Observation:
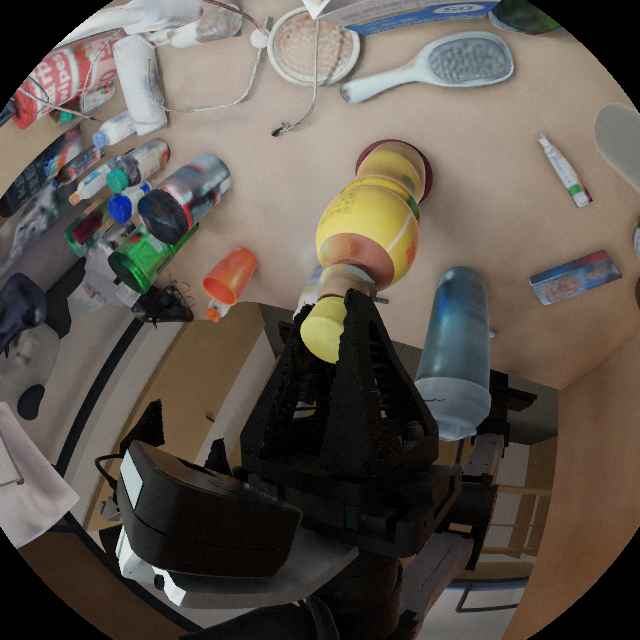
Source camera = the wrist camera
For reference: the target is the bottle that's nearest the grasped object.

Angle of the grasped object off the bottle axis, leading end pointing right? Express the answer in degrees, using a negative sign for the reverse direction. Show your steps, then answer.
Leading end at (340, 321)
10 mm back along its center line: (332, 333)
If it were straight, that would be at (334, 337)
The difference has a component of 2.8 px left
At about 2.05 px/mm, that's 2.8 / 2.05 = 1.4 mm
Its back end leans asin(1.4 / 10) = 8° that way, so its leading end points right
Final answer: +8
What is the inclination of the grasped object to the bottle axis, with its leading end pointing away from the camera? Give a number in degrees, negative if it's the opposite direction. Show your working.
If it were straight, the grasped object would be seen about 57° from end-on
It's seen about 47° from end-on
Its back end leans 57 - 47 = 10° towards the camera, so its leading end points away from the camera
Final answer: +10
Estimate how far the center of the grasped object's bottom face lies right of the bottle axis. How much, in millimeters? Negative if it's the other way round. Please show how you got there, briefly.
Leading end at (340, 321), bottle at (338, 309)
Gap along the axis ≈ 5.9 mm
Pushed straight on, it lands at (344, 312)
Its miss has a component of 6.4 px right
Scale that way ≈ 1.92 px/mm
Offset = 6.4 / 1.92 = 3.3 mm
Final answer: +3.3
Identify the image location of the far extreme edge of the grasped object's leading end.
(332, 338)
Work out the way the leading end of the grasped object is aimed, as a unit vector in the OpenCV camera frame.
[0.44, -0.61, 0.66]
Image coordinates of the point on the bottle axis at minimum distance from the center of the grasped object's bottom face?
(335, 317)
